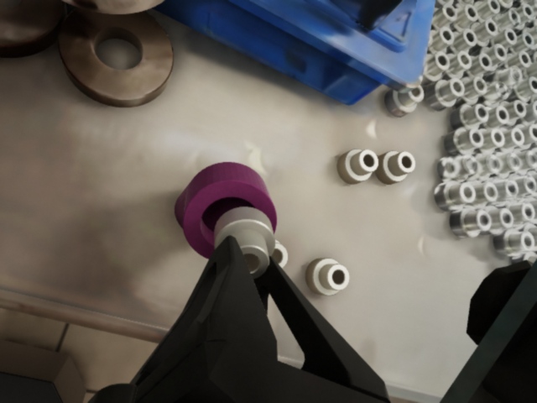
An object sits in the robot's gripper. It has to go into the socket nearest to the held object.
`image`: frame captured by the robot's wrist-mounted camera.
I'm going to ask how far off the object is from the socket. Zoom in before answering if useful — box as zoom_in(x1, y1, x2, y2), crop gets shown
zoom_in(170, 160, 320, 310)
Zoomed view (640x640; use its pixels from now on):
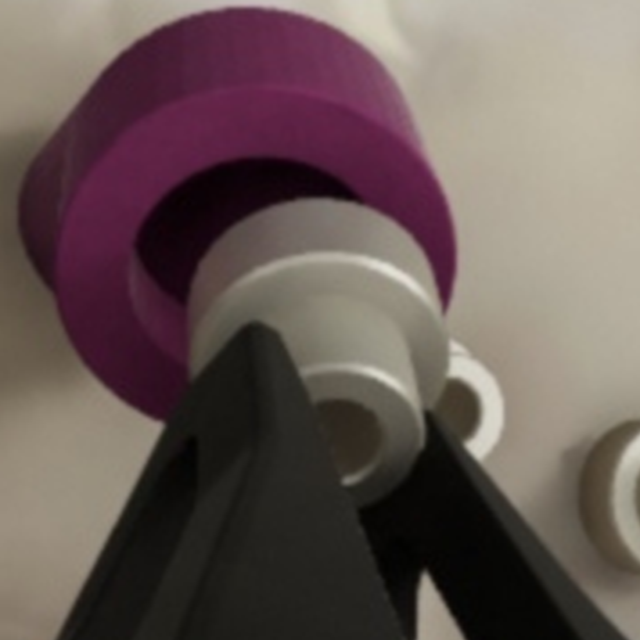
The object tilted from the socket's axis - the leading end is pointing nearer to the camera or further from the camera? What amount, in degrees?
Nearer, 3°
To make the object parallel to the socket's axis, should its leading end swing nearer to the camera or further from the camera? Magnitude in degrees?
Further, 3°
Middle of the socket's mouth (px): [259, 273]
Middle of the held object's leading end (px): [313, 306]
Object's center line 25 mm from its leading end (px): [331, 438]
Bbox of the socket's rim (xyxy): [128, 156, 386, 383]
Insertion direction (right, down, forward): [-0.16, -0.42, 0.89]
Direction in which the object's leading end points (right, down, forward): [-0.14, -0.48, 0.87]
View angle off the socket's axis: 29°
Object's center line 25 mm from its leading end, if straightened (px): [335, 426]
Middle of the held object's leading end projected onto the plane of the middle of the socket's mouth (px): [305, 263]
